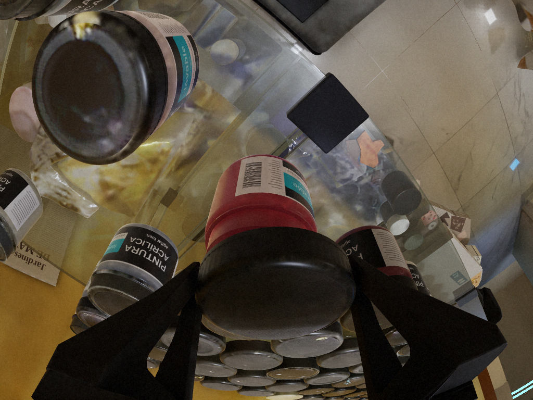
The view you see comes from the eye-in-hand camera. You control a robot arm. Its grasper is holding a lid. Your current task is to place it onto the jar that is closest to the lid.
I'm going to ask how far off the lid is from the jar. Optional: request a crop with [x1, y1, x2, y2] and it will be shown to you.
[150, 60, 440, 350]
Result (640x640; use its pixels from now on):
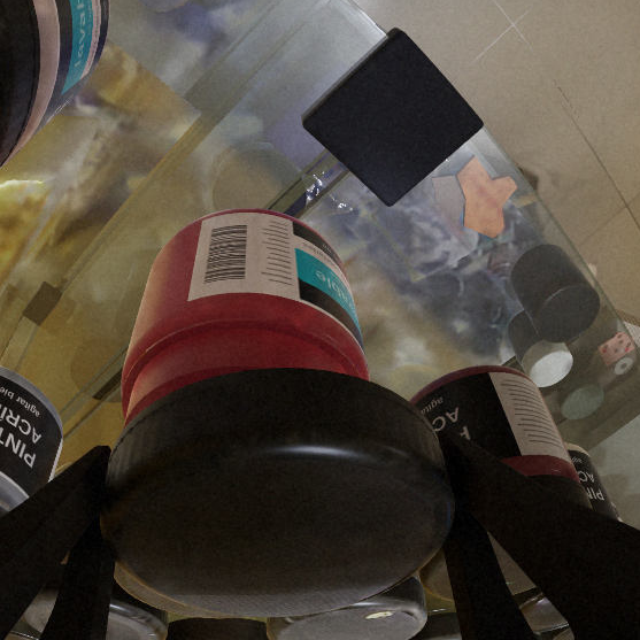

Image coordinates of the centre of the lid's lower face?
(276,491)

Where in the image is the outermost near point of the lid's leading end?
(281,367)

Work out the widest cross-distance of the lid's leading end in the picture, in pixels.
333

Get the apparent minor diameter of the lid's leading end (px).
200

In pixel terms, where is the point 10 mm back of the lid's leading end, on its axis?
(278,532)

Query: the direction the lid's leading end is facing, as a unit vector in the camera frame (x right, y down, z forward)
[-0.02, -0.59, 0.81]

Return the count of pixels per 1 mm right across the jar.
4.0

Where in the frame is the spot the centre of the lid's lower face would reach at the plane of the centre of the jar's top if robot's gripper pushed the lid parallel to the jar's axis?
(274,417)

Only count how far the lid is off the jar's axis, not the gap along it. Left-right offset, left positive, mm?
-7 mm

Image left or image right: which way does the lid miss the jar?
Image right

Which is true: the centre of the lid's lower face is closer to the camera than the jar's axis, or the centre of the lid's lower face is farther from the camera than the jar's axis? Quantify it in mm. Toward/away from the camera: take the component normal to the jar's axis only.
14 mm closer

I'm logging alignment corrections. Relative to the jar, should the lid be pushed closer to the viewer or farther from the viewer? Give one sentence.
It should be pushed farther from the viewer.

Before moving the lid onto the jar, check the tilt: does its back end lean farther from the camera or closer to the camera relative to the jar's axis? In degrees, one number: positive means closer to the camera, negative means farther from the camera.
0.7

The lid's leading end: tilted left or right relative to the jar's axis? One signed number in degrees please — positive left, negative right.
1.4

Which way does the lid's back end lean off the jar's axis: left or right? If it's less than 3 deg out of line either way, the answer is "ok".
ok
